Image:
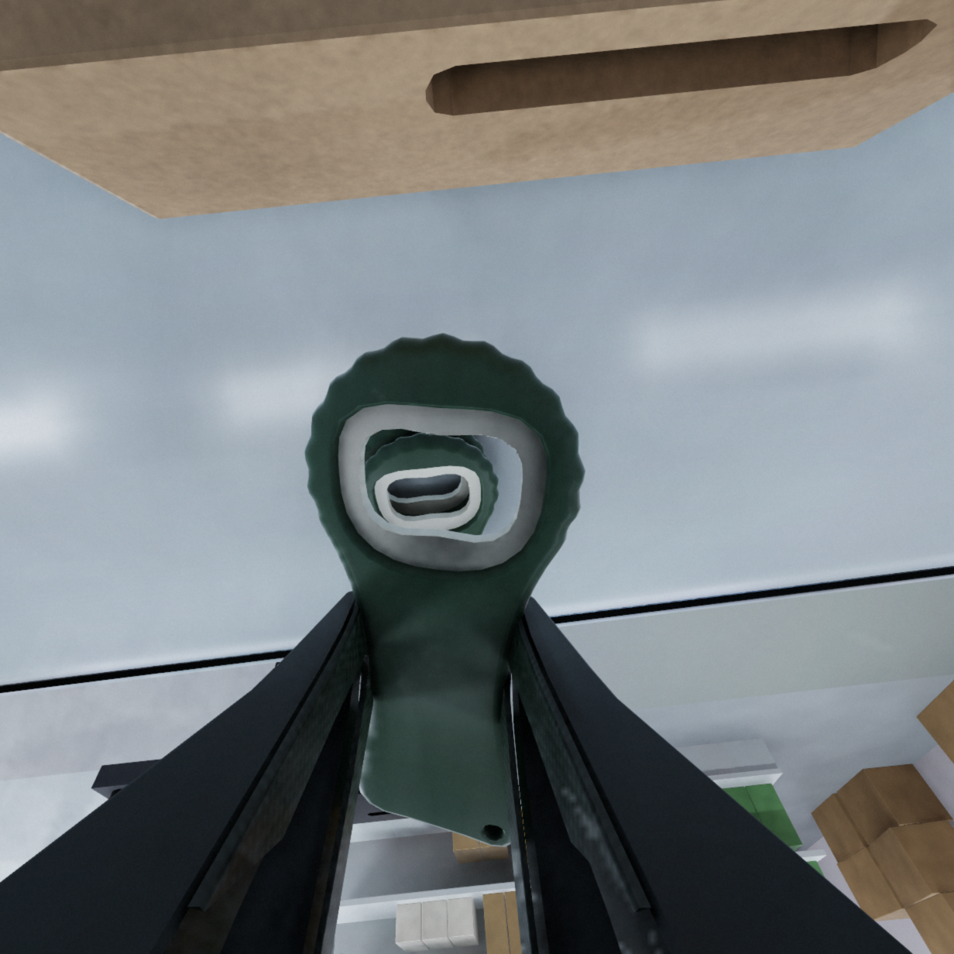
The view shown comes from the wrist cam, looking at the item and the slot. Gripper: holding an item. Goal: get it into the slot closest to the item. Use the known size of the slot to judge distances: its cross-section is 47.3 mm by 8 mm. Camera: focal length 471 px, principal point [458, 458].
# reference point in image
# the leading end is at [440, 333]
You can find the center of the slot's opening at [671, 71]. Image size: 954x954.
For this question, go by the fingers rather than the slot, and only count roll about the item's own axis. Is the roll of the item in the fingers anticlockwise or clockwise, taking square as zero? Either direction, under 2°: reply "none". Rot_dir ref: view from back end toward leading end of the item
Anticlockwise
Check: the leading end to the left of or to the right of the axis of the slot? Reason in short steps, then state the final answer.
Leading end at [440, 333], slot at [671, 71]
Gap along the axis ≈ 20.0 mm
Pushed straight in, it lands at [423, 185]
Its miss has a component of 248.4 px to the left
Scale that way ≈ 8.73 px/mm
Offset = 248.4 / 8.73 = 28.5 mm
Answer: Left
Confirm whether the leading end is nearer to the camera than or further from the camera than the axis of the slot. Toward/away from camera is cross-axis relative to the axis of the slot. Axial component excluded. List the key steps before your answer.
Leading end at [440, 333], slot at [671, 71]
Gap along the axis ≈ 20.0 mm
Pushed straight in, it lands at [423, 185]
Its miss has a component of 62.2 px further from the camera
Scale that way ≈ 3.95 px/mm
Offset = 62.2 / 3.95 = 15.7 mm
Answer: Further
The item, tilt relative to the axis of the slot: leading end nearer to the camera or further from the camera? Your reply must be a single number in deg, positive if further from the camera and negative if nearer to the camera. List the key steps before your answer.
If it were straight, the item would be seen about 85° from end-on
It's seen about 95° from end-on
Its back end leans 95 - 85 = 10° further from the camera, so its leading end points nearer to the camera
Answer: -10
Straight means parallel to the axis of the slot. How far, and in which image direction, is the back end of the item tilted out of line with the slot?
8° to the left
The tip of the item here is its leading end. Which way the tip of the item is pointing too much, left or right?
It points too much to the right.
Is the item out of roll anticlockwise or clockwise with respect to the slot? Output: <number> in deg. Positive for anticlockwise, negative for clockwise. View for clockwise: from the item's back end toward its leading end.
11
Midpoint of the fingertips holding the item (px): [435, 620]
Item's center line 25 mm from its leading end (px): [441, 488]
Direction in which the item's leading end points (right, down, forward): [0.00, -0.94, -0.35]
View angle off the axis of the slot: 65°
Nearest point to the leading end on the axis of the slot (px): [676, 289]
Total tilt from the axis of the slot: 12°
